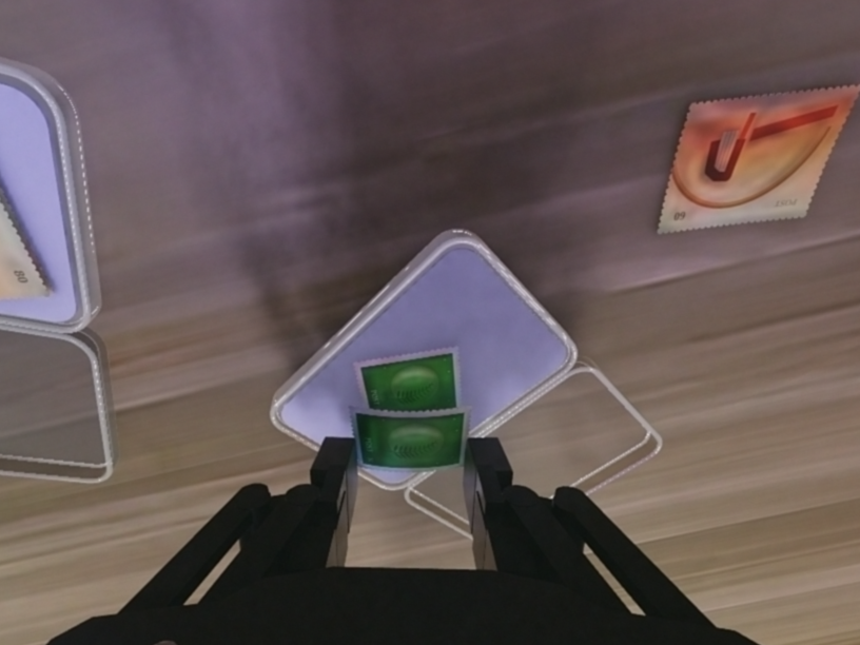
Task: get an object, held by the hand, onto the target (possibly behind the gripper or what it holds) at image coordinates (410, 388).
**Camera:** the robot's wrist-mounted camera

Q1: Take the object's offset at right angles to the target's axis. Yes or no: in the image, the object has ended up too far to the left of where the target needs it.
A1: Yes
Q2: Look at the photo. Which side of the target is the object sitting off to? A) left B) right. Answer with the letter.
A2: A
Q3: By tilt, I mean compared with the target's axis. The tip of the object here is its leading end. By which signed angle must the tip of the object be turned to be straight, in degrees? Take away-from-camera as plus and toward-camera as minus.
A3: +5°
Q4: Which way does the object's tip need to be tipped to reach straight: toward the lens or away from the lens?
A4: Away from the lens, by 5°.
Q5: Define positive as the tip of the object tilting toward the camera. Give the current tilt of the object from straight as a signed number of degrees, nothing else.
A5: 5
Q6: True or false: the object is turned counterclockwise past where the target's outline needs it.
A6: False
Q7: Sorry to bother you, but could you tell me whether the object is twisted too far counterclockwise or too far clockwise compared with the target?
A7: Clockwise
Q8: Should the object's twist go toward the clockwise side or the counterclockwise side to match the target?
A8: counterclockwise
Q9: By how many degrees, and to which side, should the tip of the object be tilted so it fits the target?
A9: 7° to the left
